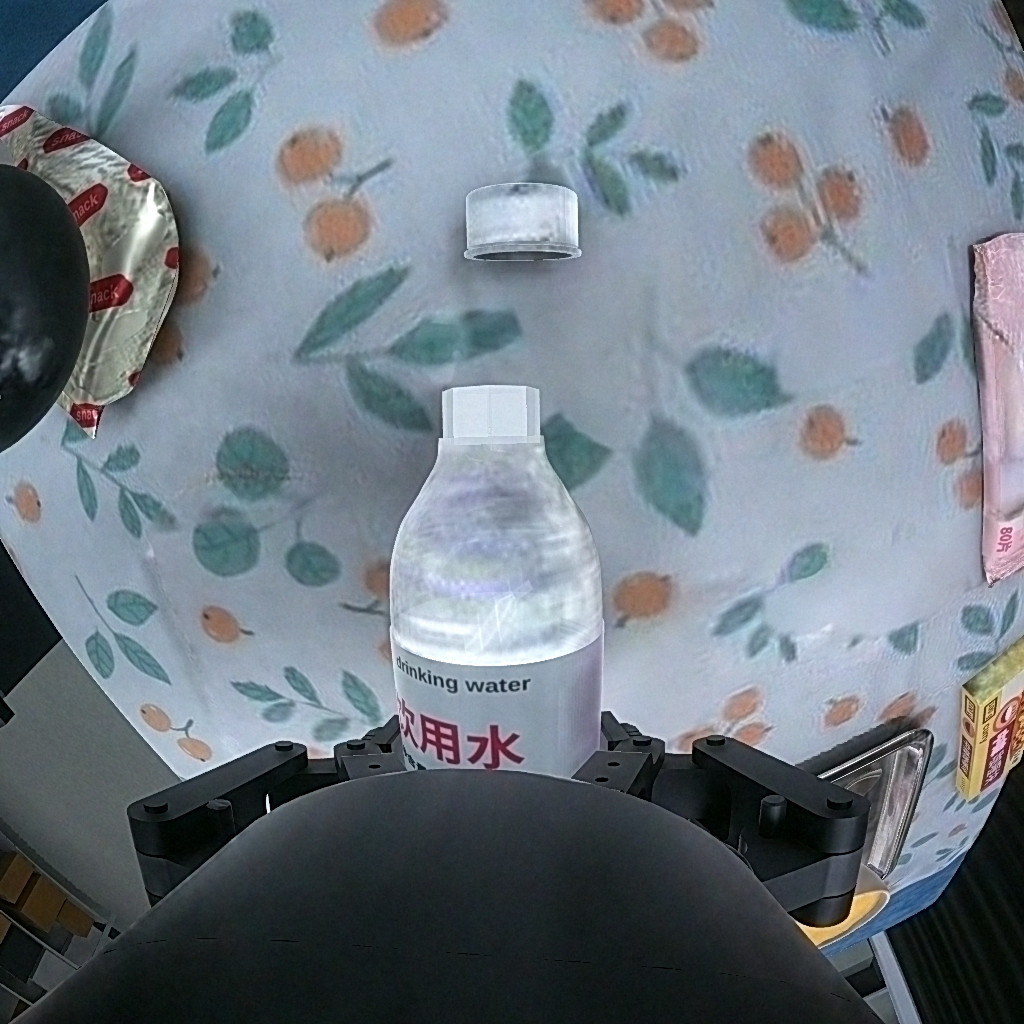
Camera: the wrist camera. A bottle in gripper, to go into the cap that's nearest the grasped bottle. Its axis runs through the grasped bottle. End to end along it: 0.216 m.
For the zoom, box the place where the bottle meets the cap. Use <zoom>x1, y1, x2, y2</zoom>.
<zoom>250, 210, 850, 810</zoom>
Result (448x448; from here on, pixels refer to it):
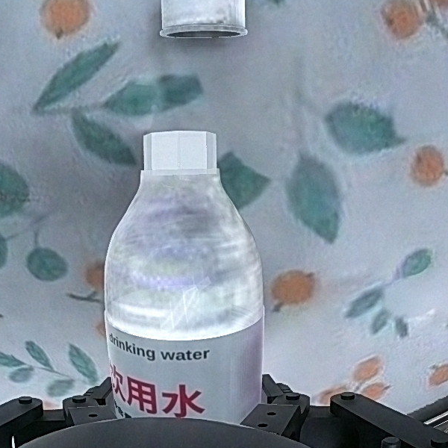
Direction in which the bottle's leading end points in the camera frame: [-0.02, -0.99, -0.14]
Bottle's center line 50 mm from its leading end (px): (183, 273)
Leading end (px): (179, 134)
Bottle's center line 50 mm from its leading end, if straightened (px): (183, 261)
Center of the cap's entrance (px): (203, 34)
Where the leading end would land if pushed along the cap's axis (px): (176, 32)
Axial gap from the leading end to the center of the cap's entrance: 36.0 mm
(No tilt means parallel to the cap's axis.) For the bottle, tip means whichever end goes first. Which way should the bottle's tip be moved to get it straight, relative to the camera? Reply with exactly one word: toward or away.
toward
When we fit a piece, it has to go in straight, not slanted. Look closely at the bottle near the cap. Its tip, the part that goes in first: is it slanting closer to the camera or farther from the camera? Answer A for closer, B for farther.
B
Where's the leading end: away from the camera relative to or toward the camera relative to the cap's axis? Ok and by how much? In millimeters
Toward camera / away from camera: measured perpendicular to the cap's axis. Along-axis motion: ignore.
Unclear from this view: probably between 18.0 mm toward and 2.0 mm toward. A closer look or another angle would help.
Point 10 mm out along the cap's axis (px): (204, 60)
